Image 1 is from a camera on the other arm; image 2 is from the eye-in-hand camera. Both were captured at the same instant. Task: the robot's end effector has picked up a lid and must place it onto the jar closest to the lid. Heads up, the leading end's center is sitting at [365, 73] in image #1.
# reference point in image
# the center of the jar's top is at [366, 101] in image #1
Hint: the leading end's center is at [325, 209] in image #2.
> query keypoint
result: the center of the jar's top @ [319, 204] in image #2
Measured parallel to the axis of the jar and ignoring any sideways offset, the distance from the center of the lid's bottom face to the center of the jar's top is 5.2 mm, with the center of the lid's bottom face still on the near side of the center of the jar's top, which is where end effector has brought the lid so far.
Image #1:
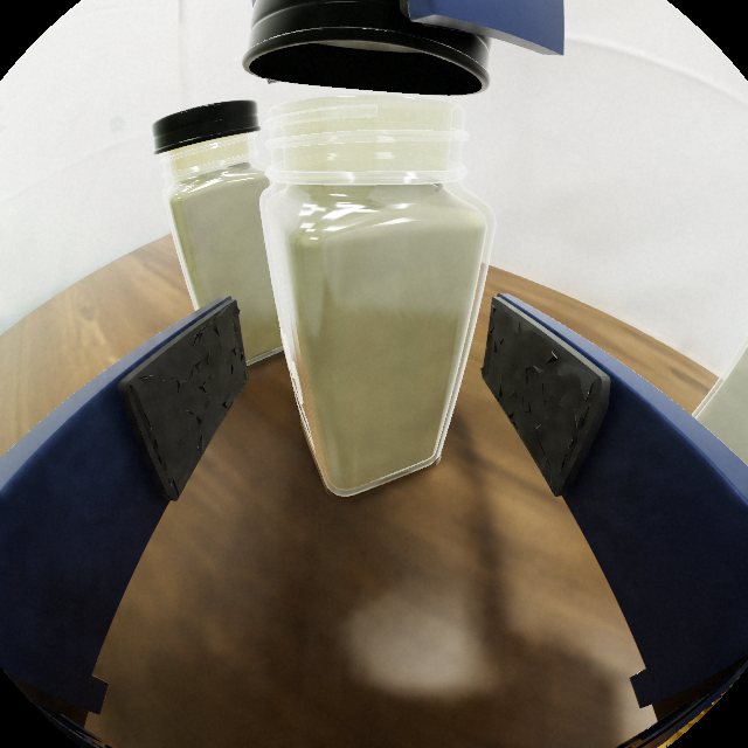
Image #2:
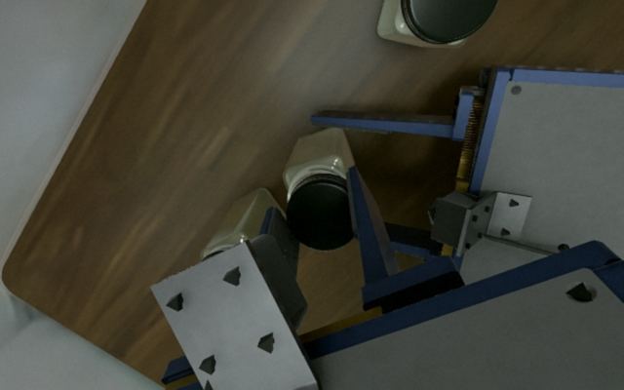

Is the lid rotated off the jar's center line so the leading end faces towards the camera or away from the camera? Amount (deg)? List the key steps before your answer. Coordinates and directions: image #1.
Leading end at [365, 73]
10 mm back along its center line: [372, 25]
If it were straight, that would be at [366, 24]
The difference has a component of 0.9 px away from the camera
At about 1.47 px/mm, that's 0.9 / 1.47 = 0.6 mm
Its back end leans asin(0.6 / 10) = 3° that way, so its leading end points towards the camera
=> towards, 3°

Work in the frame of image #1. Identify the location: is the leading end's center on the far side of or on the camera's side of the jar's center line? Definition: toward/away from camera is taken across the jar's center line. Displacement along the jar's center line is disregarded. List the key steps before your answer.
Image #1: leading end at [365, 73], jar at [366, 101]
Image #2: leading end at [325, 209], jar at [319, 204]
Let g be the gap along the axis, d the offset away from image #1's camera, and s the offset to the right in image #1
s ≈ -0.2 mm
In image #1 it looks 5.5 mm out along the axis: 1.0 g - 0.07 d = 5.5
In image #2 it looks 3.8 mm across the axis (right is positive): -1.0 d - 0.08 s = 3.8
Solving: g = 5.2 mm, d = -3.8 mm
=> camera's side

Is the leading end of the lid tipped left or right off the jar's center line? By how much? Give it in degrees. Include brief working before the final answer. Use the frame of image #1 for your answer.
Leading end at [365, 73]
10 mm back along its center line: [372, 25]
If it were straight, that would be at [366, 24]
The difference has a component of 6.0 px right
At about 5.99 px/mm, that's 6.0 / 5.99 = 1.0 mm
Its back end leans asin(1.0 / 10) = 6° that way, so its leading end points left
=> left, 6°
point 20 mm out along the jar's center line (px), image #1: [367, 8]
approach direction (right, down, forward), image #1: [-0.01, 0.72, 0.69]
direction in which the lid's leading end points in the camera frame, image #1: [-0.11, 0.76, 0.64]
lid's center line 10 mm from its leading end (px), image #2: [323, 215]
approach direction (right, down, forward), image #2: [0.08, -0.40, 0.91]
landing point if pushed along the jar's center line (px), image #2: [325, 205]
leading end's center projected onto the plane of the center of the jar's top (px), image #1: [365, 99]
